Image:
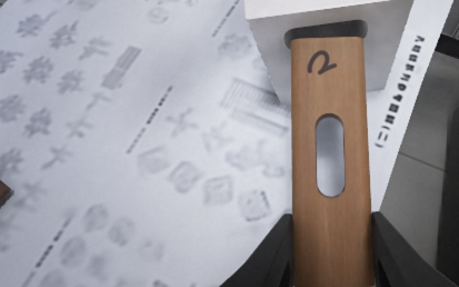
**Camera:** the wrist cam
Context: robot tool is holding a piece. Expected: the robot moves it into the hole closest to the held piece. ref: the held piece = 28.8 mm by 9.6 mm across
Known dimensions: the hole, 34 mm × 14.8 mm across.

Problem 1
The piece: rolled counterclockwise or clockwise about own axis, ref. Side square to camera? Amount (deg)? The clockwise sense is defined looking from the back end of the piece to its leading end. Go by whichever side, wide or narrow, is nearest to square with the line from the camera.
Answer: 0°
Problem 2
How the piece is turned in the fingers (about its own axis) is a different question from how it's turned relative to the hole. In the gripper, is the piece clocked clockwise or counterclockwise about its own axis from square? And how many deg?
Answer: 0°
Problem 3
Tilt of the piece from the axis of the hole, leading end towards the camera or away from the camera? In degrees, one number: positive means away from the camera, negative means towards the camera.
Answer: -12
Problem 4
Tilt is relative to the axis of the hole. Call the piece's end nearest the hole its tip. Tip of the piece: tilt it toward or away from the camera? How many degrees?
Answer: Away, 12°
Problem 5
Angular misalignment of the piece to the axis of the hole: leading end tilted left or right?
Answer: Right
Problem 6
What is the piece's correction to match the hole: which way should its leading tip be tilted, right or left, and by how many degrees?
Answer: Left, 8 degrees
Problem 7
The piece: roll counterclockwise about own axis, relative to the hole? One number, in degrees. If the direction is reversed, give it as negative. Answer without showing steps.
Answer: 0
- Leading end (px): [327, 42]
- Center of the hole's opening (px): [326, 35]
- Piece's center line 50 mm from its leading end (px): [330, 170]
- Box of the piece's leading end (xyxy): [290, 36, 363, 48]
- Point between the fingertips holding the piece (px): [332, 226]
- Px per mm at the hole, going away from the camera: 1.5
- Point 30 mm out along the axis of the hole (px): [337, 103]
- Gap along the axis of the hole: 3.5 mm
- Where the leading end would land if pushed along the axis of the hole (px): [325, 35]
